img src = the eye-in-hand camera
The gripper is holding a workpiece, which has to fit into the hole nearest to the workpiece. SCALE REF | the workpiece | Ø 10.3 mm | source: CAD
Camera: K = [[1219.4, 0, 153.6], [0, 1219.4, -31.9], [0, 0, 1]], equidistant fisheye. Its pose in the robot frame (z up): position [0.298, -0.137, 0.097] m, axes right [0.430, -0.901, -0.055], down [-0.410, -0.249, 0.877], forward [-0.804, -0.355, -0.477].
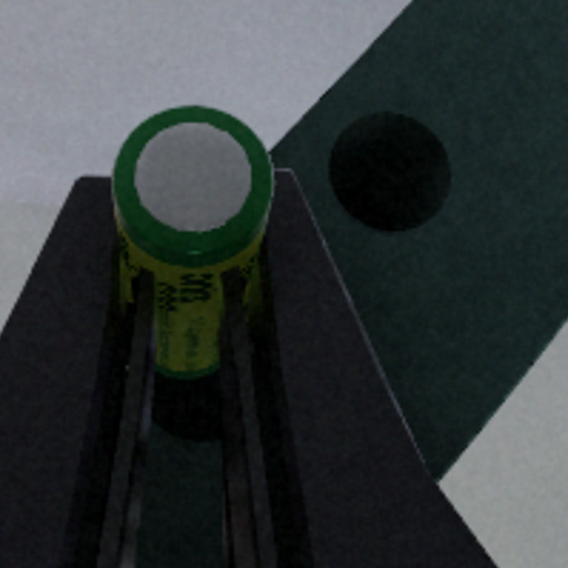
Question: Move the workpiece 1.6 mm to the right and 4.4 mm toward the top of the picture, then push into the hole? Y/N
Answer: No. That move goes the wrong way. Swing the workpiece's rear end 4 degrees to the right, pivoting on its leading end. Shift the workpiece 1.6 mm to the right and 4.4 mm toward the bottom of the picture. Then guide it straight in.

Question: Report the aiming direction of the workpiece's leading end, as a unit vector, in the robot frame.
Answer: [-0.90, -0.44, 0.02]

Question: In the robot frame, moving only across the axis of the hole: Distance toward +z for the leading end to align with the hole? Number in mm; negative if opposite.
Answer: 4.3

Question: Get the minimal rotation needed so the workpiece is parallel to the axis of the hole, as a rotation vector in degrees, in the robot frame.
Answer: [0, -1, -4]
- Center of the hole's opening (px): [202, 374]
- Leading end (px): [184, 329]
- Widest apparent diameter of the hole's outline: 136 px
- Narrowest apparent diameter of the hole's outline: 131 px
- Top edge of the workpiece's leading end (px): [184, 279]
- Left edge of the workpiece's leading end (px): [131, 330]
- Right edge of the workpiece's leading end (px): [238, 329]
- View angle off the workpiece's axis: 13 degrees
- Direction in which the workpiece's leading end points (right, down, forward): [0.01, 0.50, 0.87]

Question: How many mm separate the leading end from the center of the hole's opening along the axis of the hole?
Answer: Hard to tell from nearly end-on: probably 0 to 8 mm. A look from the side would help.
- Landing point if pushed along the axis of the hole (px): [184, 330]
